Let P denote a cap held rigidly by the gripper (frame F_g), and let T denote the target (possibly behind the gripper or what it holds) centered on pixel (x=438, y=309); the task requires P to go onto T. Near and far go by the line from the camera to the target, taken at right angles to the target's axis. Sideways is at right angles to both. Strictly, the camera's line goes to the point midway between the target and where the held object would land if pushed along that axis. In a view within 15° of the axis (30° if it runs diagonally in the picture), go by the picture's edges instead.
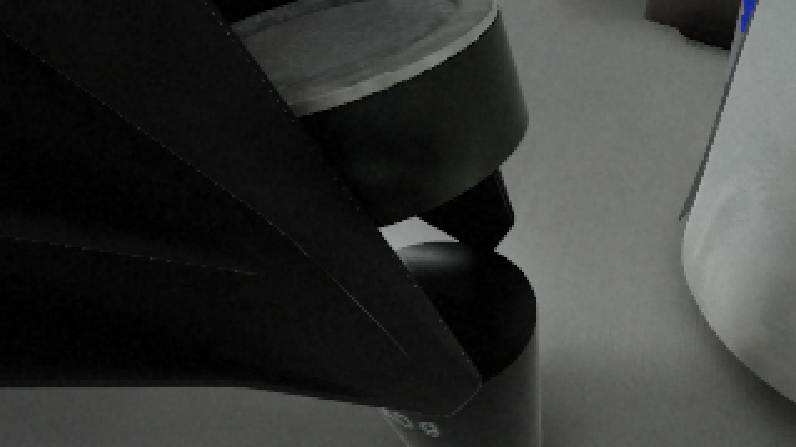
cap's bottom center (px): [384, 144]
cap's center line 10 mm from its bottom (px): [336, 61]
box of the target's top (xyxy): [329, 241, 537, 396]
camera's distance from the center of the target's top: 9.7 cm
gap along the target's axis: 36.3 mm
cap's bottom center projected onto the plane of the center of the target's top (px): [440, 309]
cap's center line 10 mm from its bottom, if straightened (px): [356, 64]
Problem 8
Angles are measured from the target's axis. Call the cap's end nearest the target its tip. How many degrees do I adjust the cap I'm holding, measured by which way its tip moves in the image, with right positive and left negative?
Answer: -11°
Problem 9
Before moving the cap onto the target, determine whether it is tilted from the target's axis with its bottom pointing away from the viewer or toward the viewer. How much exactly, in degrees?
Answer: toward, 11 degrees
